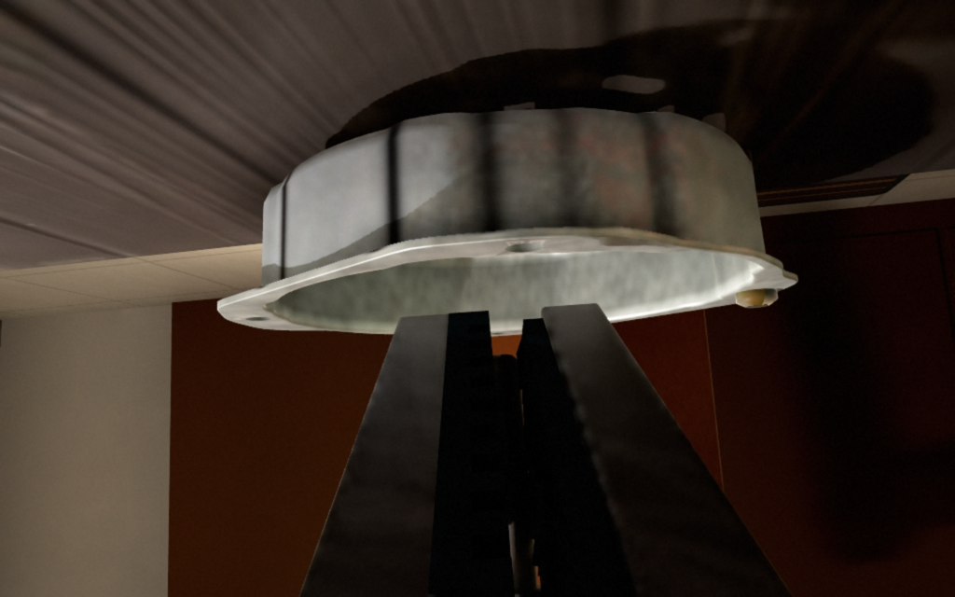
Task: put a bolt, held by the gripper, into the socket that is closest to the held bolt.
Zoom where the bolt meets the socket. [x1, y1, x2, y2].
[110, 47, 660, 597]
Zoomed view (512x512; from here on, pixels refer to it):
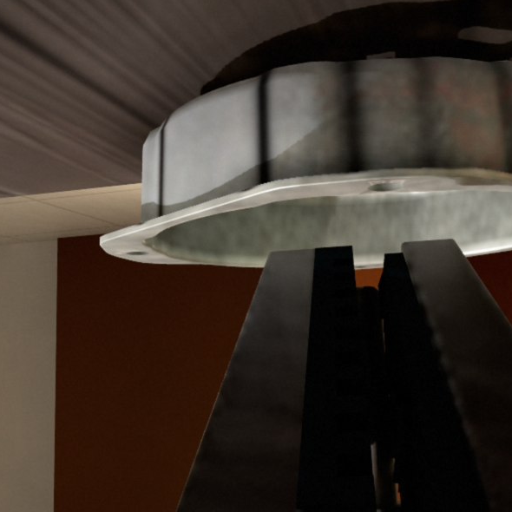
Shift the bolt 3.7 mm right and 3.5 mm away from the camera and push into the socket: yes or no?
No. Tilt the bolt's rear end 5 deg away from the camera, pivoting on its leading end. Then make that move, and push it straight in.
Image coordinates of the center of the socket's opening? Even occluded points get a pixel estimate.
(385, 187)
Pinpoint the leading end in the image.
(363, 288)
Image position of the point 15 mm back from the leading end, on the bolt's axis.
(372, 415)
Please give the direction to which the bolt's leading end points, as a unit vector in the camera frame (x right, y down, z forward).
[-0.07, -0.97, 0.25]
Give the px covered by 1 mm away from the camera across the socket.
1.8
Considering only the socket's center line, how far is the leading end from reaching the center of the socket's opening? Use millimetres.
13.2 mm
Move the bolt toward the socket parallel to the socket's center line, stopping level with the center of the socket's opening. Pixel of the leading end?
(356, 182)
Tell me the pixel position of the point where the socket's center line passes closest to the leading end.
(392, 288)
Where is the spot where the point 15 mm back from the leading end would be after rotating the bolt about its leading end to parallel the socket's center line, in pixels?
(370, 415)
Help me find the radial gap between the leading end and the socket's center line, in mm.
5.1 mm
